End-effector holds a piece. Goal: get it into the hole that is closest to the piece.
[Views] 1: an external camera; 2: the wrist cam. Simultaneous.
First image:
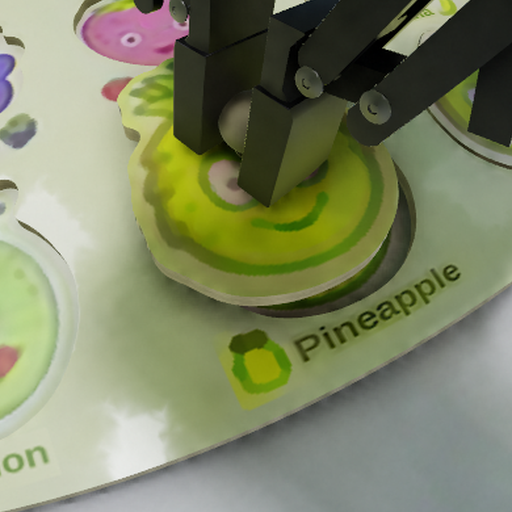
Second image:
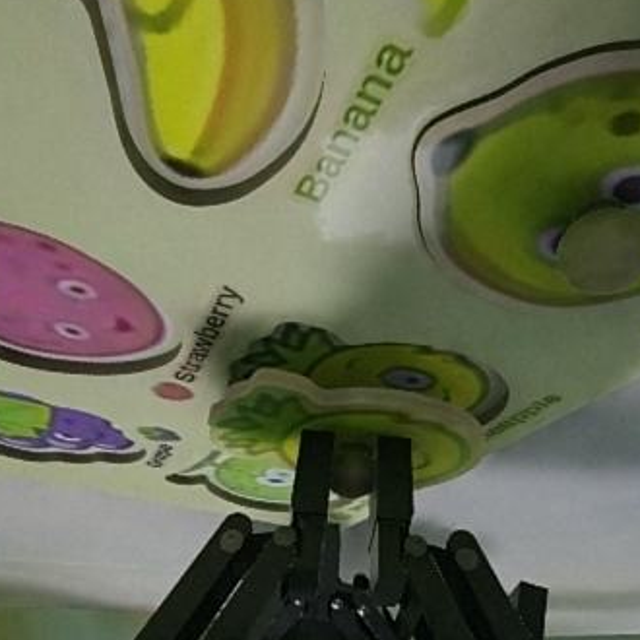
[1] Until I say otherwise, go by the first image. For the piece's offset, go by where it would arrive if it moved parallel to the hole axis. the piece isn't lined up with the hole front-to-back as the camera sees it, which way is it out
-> forward, toward the camera
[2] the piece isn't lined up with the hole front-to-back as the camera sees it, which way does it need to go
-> back, away from the camera
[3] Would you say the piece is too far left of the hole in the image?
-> Yes
